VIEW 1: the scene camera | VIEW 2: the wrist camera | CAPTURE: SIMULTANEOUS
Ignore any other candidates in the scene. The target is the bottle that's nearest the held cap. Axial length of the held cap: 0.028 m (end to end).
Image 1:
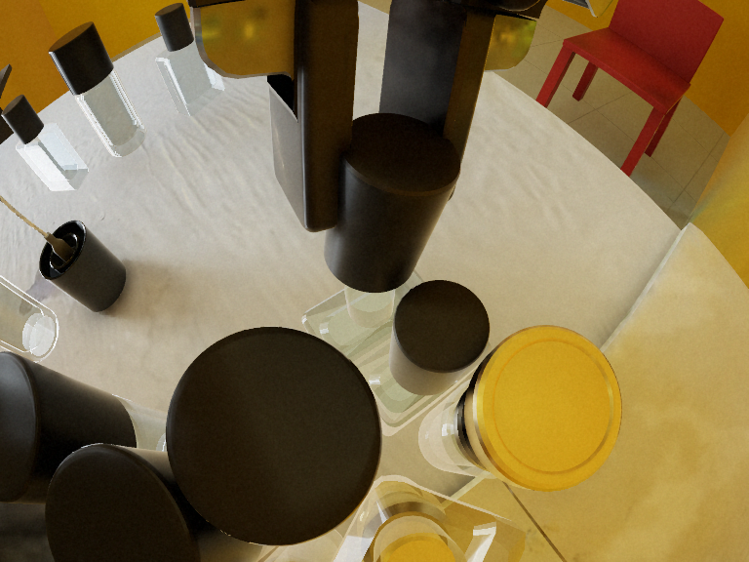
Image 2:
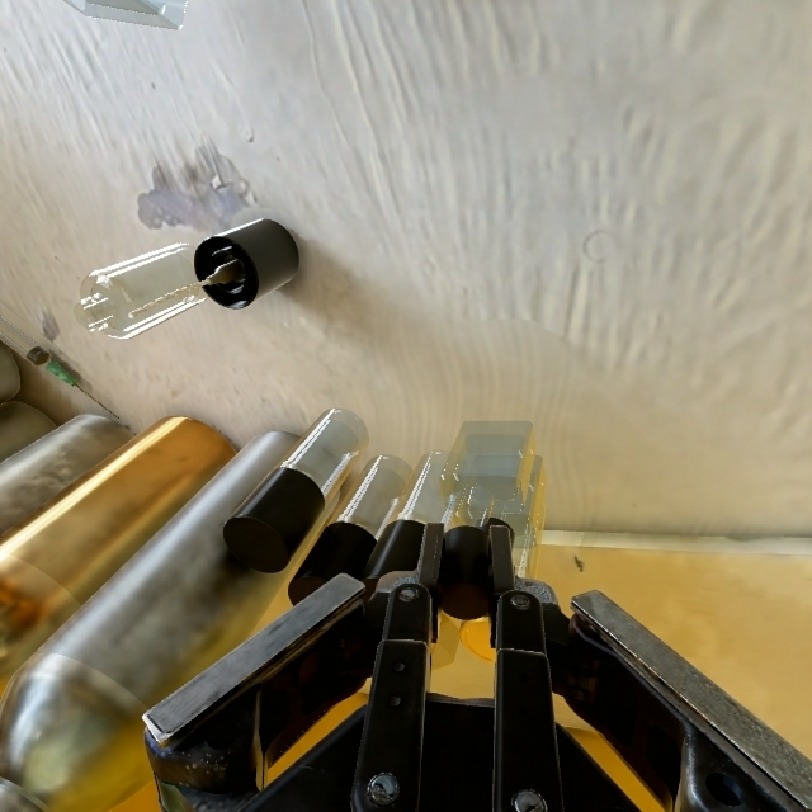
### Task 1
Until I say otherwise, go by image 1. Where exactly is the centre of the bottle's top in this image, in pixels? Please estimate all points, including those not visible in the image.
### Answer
(369, 288)
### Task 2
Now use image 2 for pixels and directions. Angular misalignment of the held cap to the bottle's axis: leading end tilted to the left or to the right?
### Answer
left
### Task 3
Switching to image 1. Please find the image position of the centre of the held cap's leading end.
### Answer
(370, 251)
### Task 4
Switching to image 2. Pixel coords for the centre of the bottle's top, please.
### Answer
(474, 514)
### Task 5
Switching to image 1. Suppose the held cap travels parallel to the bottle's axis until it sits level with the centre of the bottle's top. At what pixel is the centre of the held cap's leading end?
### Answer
(371, 288)
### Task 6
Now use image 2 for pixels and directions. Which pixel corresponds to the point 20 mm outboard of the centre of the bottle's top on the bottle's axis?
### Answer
(463, 549)
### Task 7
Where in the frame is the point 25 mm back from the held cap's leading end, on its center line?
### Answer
(465, 596)
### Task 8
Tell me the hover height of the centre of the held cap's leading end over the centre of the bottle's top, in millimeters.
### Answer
17 mm
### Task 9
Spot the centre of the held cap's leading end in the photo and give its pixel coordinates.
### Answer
(466, 544)
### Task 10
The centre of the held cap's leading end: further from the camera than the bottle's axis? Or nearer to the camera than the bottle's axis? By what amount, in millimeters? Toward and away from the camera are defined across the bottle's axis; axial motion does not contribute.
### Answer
0 mm
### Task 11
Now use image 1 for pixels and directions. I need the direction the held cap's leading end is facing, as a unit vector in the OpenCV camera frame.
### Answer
[-0.18, 0.51, 0.84]
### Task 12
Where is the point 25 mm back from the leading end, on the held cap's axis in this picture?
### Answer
(398, 158)
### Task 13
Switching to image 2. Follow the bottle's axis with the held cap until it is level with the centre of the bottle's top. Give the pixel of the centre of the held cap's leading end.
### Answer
(475, 515)
